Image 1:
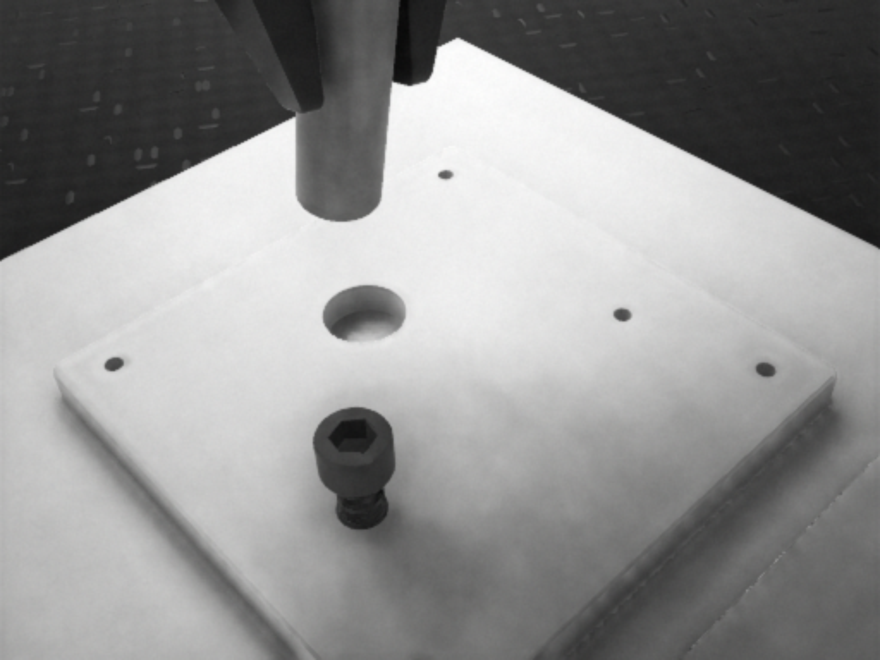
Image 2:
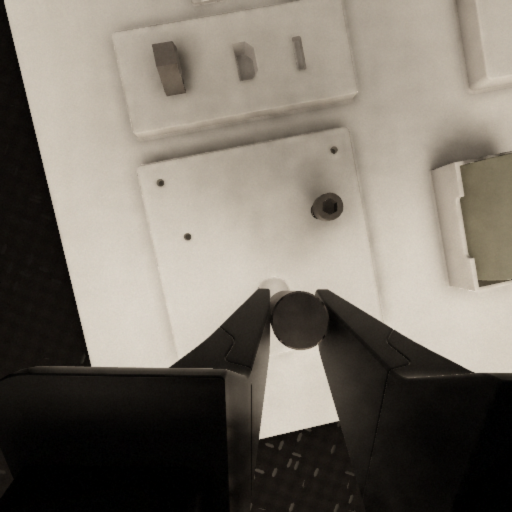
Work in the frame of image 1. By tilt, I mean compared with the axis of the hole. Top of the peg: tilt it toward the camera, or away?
Away

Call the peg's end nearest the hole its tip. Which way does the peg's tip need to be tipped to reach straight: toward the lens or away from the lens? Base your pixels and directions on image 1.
Toward the lens, by 7°.

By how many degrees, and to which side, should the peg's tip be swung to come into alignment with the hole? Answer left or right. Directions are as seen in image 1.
7 degrees, right

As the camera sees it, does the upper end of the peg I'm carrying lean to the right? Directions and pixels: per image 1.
Yes

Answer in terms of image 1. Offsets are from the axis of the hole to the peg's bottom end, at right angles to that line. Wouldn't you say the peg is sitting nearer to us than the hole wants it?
No

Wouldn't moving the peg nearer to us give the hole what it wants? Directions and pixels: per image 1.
Yes

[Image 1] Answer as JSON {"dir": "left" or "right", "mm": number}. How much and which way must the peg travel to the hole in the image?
{"dir": "right", "mm": 2.4}
